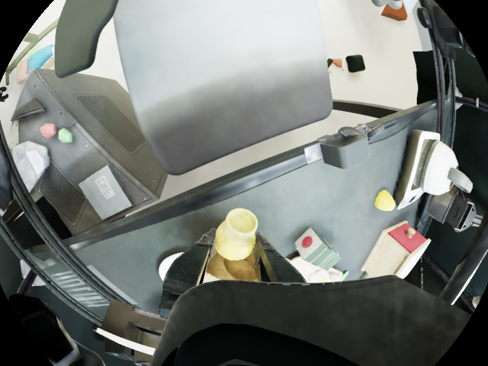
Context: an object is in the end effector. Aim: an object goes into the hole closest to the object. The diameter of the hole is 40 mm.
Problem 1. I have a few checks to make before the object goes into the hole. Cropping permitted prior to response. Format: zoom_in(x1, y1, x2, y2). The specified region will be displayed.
zoom_in(150, 190, 280, 320)
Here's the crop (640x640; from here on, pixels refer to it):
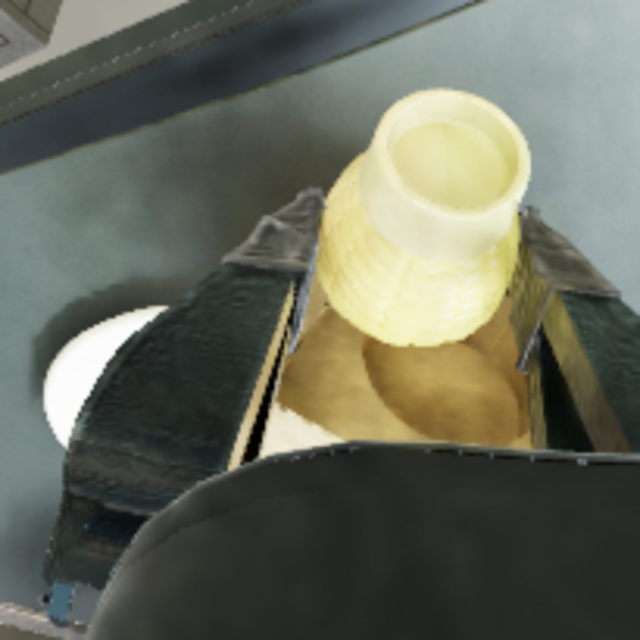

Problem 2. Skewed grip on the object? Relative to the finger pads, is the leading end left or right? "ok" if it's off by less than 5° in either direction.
ok

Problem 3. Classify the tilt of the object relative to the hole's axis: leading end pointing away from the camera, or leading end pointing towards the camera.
away

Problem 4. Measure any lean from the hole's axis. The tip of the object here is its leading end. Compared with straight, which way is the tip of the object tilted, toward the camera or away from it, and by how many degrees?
Away from the camera, 9°

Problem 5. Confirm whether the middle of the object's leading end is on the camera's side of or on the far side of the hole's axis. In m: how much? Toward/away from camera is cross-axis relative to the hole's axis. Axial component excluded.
far side, 0.0083 m

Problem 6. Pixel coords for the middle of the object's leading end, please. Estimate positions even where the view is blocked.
[409, 260]

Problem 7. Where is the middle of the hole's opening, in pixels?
[462, 358]

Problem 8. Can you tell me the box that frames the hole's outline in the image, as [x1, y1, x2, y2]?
[362, 277, 557, 447]

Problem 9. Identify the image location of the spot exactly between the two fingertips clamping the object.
[423, 211]

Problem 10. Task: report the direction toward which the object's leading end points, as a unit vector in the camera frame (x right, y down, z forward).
[-0.23, 0.72, 0.66]

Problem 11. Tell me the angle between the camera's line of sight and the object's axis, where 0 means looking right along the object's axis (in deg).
30°

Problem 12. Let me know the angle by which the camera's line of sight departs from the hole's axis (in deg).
34°

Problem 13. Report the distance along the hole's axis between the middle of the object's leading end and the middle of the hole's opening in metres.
0.0110 m

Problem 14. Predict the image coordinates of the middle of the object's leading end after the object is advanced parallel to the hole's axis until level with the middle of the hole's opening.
[396, 291]

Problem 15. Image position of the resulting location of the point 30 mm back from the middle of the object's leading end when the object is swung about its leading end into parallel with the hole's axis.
[450, 160]
